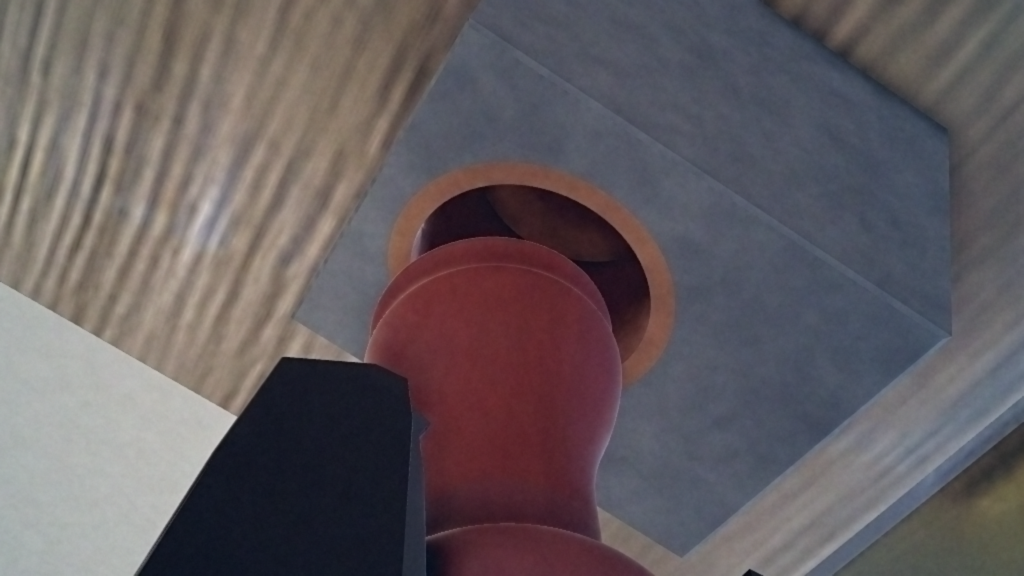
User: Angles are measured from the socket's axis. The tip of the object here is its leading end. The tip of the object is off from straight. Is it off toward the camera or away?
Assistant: away

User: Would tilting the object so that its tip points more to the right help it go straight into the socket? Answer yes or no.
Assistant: yes

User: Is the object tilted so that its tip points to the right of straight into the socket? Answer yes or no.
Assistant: no

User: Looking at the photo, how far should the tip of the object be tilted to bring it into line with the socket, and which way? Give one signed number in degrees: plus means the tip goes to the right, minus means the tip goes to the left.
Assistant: 15°

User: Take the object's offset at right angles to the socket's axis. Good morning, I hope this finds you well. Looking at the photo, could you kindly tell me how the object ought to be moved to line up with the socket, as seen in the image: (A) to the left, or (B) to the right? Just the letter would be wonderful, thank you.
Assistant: B

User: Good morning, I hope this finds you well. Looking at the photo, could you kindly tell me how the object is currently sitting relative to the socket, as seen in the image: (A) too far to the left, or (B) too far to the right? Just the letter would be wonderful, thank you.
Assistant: A

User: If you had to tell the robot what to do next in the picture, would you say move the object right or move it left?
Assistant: I'd say move it right.

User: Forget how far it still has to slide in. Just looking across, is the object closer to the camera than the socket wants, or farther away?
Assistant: closer

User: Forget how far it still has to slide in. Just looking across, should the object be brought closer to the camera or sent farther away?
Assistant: farther away
